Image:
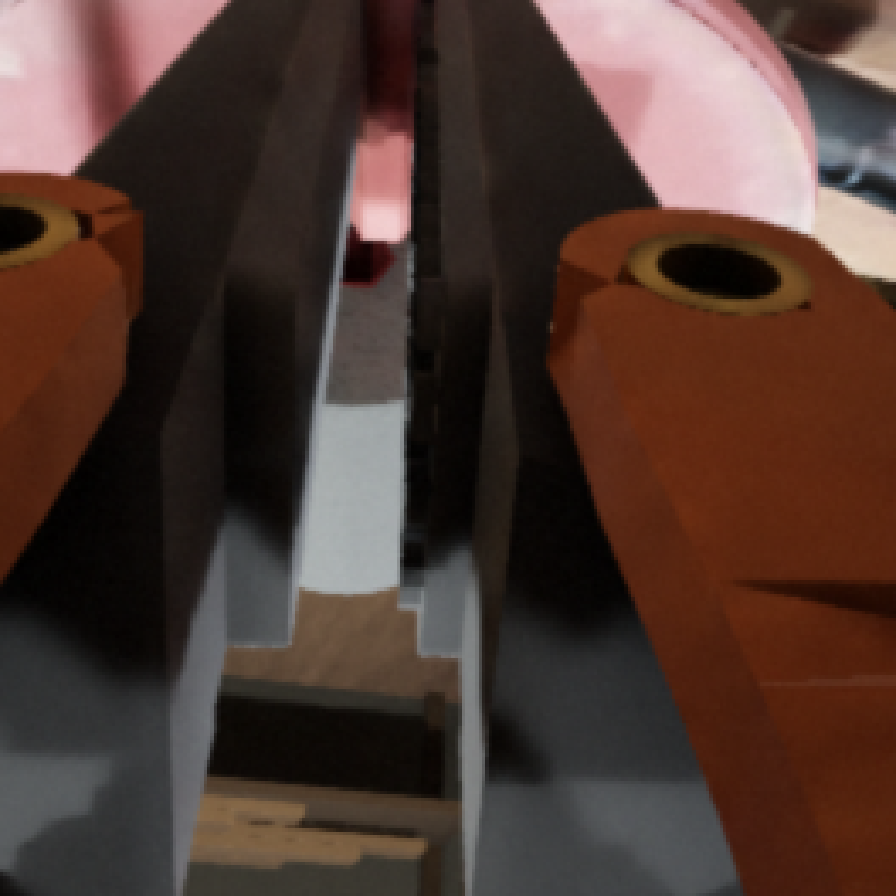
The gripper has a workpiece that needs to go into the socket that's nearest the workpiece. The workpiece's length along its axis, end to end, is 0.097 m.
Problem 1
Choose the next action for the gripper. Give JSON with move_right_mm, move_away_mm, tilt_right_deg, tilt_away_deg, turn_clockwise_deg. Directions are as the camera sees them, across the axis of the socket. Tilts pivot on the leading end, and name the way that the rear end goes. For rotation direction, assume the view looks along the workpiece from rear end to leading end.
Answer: {"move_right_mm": -3.1, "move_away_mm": 3.8, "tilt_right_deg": 0, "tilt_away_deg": 0, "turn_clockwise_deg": 0}
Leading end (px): (382, 216)
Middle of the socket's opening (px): (353, 256)
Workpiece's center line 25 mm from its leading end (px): (389, 45)
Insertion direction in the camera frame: [-0.06, 0.62, 0.78]
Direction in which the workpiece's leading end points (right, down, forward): [-0.05, 0.61, 0.79]
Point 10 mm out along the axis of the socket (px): (354, 201)
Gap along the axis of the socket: 12 mm
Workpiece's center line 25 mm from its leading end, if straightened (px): (391, 43)
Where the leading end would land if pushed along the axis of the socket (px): (379, 283)
